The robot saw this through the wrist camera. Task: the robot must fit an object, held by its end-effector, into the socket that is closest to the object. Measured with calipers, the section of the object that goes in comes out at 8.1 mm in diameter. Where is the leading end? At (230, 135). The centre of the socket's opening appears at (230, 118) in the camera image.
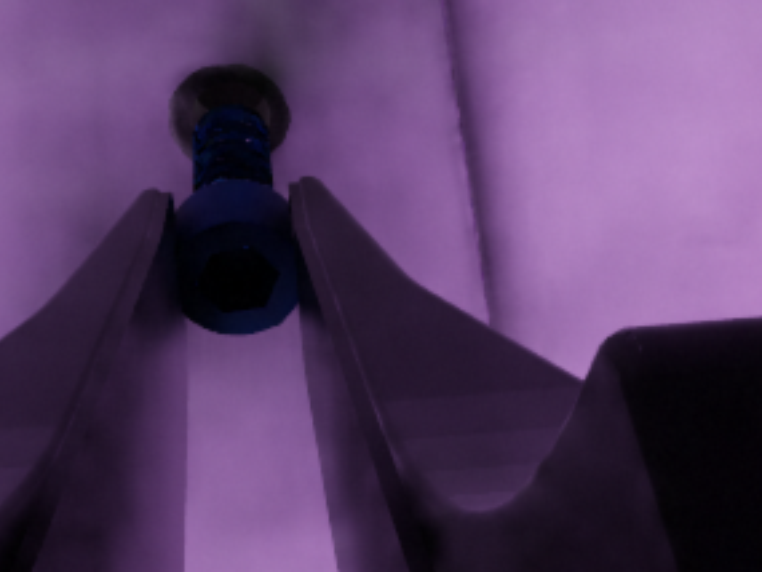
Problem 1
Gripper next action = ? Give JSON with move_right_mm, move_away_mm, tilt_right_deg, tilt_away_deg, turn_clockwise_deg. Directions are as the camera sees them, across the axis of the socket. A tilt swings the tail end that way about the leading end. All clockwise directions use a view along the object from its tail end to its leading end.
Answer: {"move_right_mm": 0.0, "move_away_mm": -0.3, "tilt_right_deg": -1, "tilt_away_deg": -2, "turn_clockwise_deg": 0}
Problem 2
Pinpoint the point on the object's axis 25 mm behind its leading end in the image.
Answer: (236, 261)
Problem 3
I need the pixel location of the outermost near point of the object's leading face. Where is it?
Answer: (229, 101)
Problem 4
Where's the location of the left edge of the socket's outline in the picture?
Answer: (190, 119)
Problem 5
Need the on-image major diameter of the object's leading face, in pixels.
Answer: 76 px
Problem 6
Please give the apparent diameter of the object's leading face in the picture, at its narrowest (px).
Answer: 66 px
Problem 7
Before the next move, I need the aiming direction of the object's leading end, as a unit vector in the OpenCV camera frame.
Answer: [0.00, -0.46, 0.89]
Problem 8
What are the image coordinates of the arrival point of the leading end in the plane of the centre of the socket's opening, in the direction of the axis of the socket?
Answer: (230, 120)
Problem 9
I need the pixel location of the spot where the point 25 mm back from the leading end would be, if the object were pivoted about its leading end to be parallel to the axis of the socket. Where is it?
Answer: (233, 251)
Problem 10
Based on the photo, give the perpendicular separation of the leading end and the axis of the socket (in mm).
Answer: 0 mm
